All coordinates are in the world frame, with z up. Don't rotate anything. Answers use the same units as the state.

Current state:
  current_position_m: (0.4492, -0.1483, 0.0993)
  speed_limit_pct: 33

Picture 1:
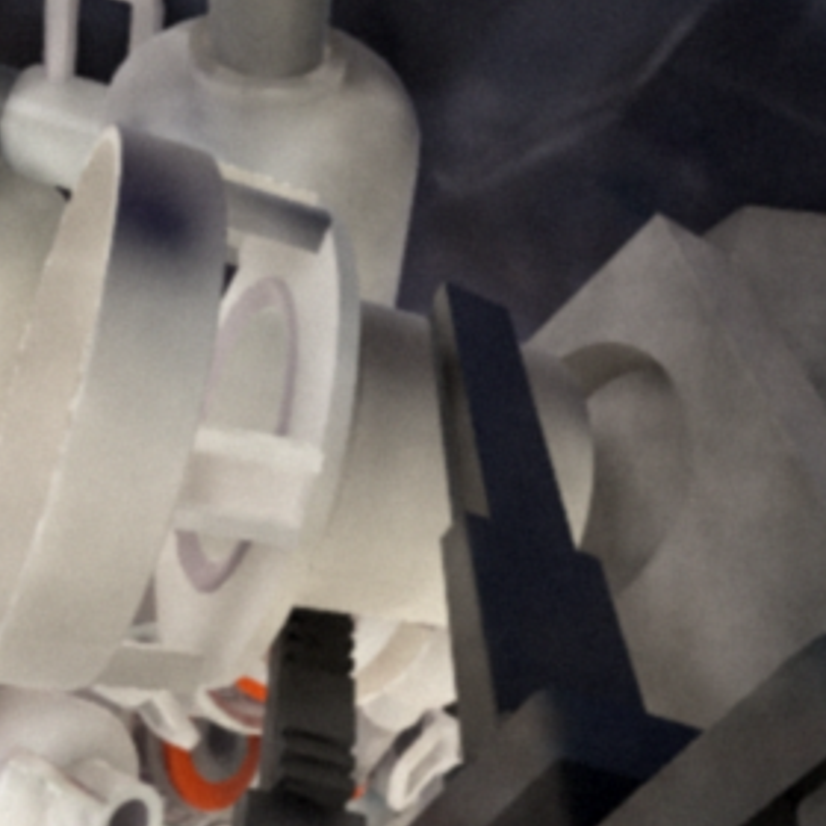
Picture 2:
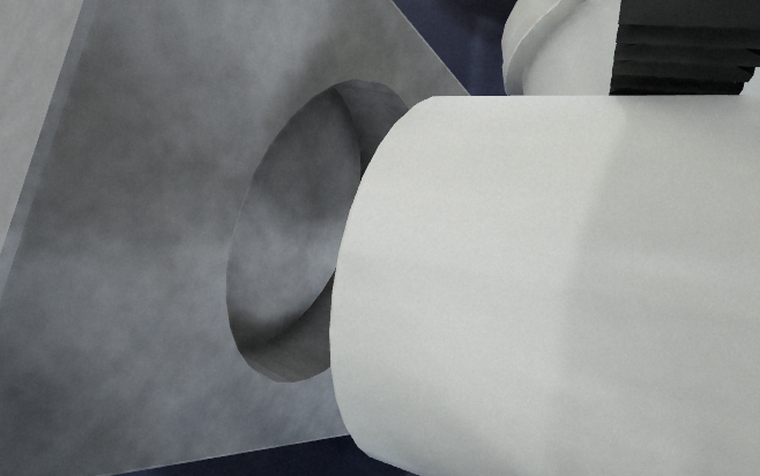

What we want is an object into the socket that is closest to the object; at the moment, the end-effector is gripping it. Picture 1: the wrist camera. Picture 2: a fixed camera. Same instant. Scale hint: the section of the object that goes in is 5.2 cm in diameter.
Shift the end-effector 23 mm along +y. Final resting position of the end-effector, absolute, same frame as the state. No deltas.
(0.4492, -0.1253, 0.0993)
